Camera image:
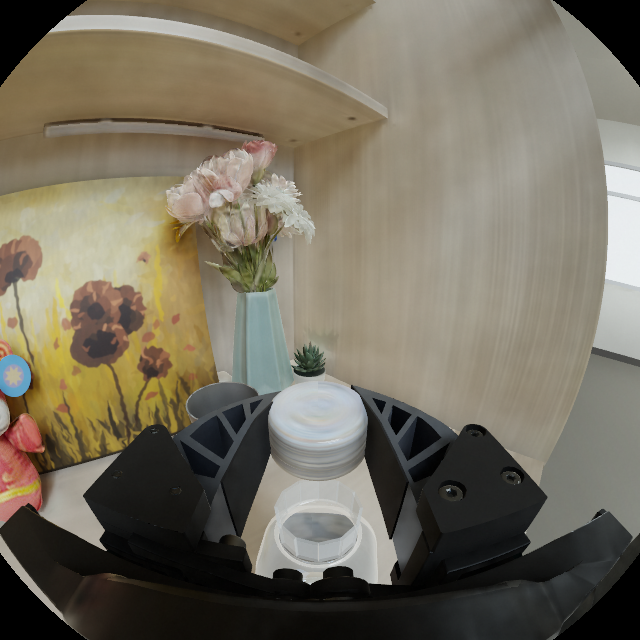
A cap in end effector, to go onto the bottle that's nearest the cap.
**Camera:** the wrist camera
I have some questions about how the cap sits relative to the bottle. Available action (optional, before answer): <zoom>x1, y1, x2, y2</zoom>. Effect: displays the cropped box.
<zoom>190, 370, 400, 580</zoom>
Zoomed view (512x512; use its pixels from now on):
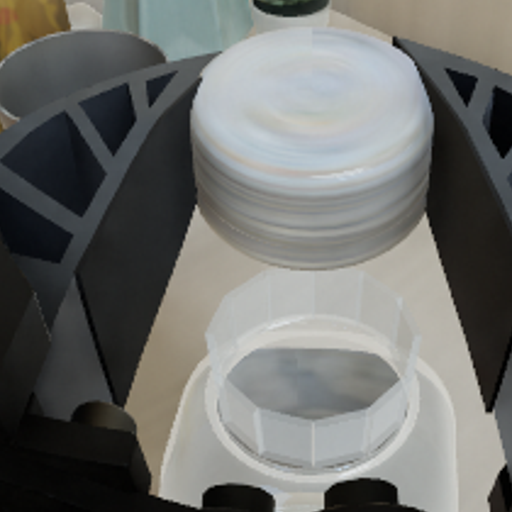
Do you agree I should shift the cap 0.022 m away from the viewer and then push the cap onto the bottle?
No. That move goes the wrong way. Swing the cap's rear end 5° away from the viewer, pivoting on its leading end. Shift the cap 0.022 m toward the viewer. Then push it straight on.
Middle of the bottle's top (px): [313, 338]
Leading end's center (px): [312, 179]
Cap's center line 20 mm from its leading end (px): [312, 93]
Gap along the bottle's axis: 0.017 m
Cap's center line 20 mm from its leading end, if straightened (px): [312, 87]
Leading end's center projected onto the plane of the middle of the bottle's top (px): [312, 244]
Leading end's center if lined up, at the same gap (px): [313, 276]
